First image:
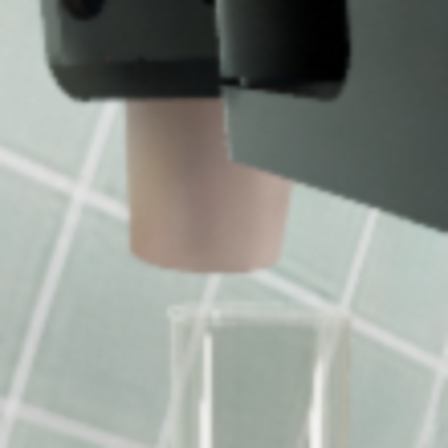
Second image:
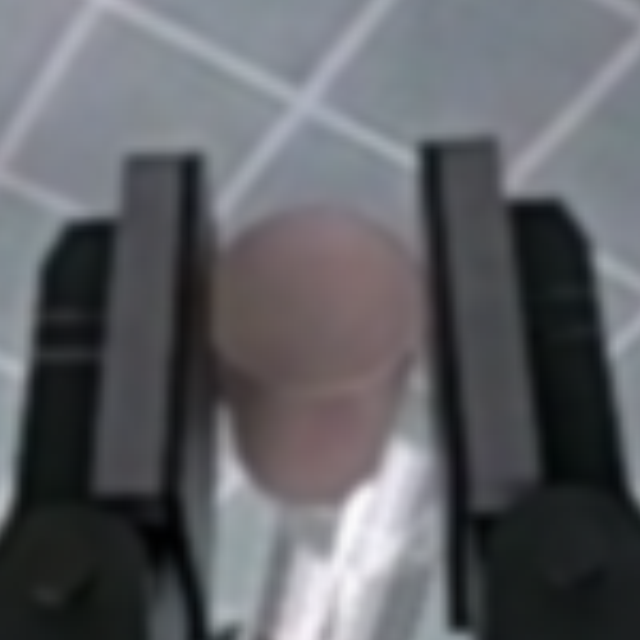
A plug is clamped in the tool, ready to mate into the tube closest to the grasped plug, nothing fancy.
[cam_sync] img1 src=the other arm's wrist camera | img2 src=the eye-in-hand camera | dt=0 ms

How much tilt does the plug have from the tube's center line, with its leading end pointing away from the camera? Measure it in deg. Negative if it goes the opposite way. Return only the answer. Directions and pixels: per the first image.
13
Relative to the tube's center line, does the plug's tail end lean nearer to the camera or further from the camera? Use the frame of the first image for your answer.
nearer
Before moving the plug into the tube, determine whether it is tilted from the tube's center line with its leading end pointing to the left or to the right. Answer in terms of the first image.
left
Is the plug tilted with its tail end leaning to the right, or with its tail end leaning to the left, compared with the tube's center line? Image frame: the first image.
right
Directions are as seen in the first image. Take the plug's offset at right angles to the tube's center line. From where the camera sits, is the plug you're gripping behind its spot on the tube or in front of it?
In front
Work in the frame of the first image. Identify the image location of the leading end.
(204,256)
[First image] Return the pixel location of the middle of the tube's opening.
(261,307)
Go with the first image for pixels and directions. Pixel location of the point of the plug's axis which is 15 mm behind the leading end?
(214,113)
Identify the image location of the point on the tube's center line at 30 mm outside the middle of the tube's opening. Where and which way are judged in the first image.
(265,27)
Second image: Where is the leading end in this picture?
(310,441)
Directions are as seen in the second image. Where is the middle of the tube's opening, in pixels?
(363,496)
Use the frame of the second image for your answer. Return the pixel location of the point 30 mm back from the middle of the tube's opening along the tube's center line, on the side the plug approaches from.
(418,295)
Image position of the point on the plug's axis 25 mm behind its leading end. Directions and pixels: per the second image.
(315,310)
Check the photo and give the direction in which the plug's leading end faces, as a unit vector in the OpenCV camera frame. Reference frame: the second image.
[0.00, 0.51, 0.86]
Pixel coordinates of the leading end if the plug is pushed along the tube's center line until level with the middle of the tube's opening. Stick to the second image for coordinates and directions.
(302,475)
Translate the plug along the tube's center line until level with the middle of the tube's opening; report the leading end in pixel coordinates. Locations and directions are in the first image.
(204,308)
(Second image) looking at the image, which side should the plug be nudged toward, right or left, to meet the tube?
right
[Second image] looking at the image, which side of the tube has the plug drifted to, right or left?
left
